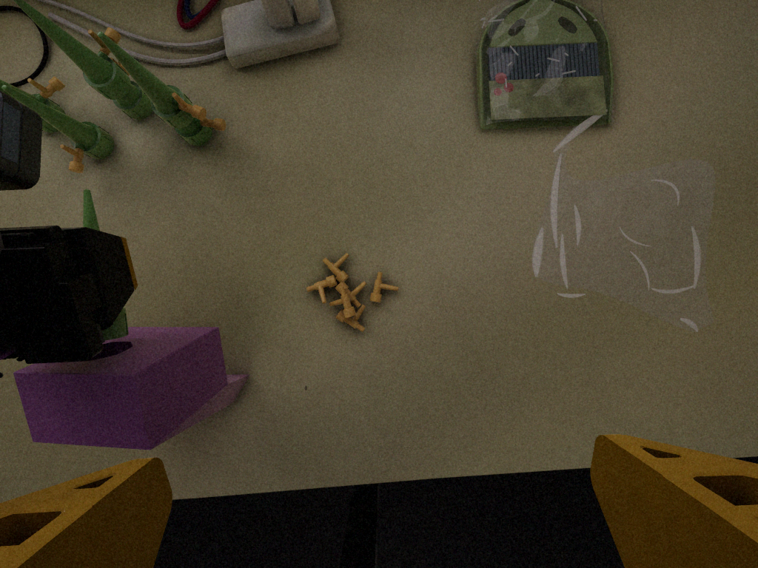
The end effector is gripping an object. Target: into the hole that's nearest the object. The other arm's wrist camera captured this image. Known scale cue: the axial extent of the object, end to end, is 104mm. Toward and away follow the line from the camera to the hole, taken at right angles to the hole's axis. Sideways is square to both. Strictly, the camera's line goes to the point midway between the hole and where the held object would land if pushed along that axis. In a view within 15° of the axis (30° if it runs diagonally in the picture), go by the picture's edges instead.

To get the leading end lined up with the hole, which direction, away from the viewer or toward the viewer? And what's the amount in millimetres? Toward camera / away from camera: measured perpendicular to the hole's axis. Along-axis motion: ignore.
Hard to tell from this view: probably between 10.0 mm toward and 2.0 mm away. I'd look again from closer, or from another side.
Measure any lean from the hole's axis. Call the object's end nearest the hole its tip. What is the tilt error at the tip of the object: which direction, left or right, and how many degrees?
Left, 5°
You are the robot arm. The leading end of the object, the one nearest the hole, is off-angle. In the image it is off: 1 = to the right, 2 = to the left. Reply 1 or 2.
2
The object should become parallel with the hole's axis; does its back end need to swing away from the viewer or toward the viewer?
Toward
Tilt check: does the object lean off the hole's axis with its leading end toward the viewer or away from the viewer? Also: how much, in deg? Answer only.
Toward, 6°
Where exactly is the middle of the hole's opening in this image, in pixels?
(103, 350)
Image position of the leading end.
(104, 337)
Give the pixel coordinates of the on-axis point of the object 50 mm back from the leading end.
(96, 267)
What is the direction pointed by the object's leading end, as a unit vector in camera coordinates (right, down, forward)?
[0.06, 1.00, 0.07]
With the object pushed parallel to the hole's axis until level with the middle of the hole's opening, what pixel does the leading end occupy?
(106, 349)
